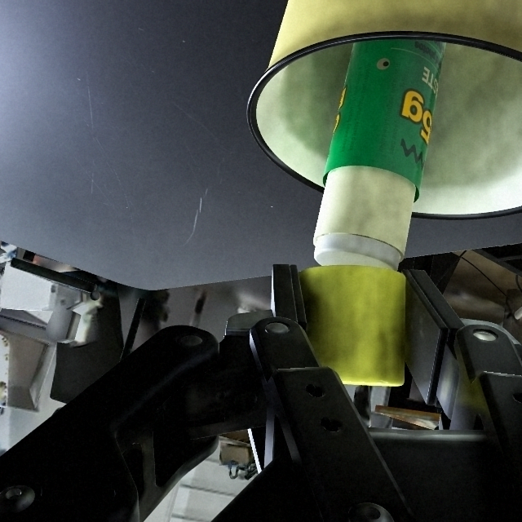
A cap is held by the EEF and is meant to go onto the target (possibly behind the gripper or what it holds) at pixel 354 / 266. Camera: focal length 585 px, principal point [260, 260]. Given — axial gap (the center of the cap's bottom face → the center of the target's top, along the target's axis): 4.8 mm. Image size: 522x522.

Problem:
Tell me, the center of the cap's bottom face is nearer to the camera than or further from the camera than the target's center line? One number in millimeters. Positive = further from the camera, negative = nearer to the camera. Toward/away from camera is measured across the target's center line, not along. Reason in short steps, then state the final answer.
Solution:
Leading end at [351, 276], target at [354, 266]
Gap along the axis ≈ 4.8 mm
Pushed straight on, it lands at [354, 260]
Its miss has a component of 5.0 px nearer to the camera
Scale that way ≈ 1.03 px/mm
Offset = 5.0 / 1.03 = 4.9 mm
Answer: -4.9

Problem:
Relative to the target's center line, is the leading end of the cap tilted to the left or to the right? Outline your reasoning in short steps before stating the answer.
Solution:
Leading end at [351, 276]
20 mm back along its center line: [349, 347]
If it were straight, that would be at [336, 344]
The difference has a component of 12.6 px to the right
At about 3.67 px/mm, that's 12.6 / 3.67 = 3.4 mm
Its tail end leans asin(3.4 / 20) = 10° that way, so its leading end points to the left
Answer: Left

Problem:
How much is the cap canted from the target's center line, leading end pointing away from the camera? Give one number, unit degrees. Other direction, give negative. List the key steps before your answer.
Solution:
If it were straight, the cap would be seen about 74° from end-on
It's seen about 78° from end-on
Its tail end leans 78 - 74 = 4° further from the camera, so its leading end points nearer to the camera
Answer: -4
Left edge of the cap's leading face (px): [298, 274]
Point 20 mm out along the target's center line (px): [340, 331]
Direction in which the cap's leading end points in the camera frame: [0.06, -0.97, 0.22]
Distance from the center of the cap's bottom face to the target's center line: 4.8 mm
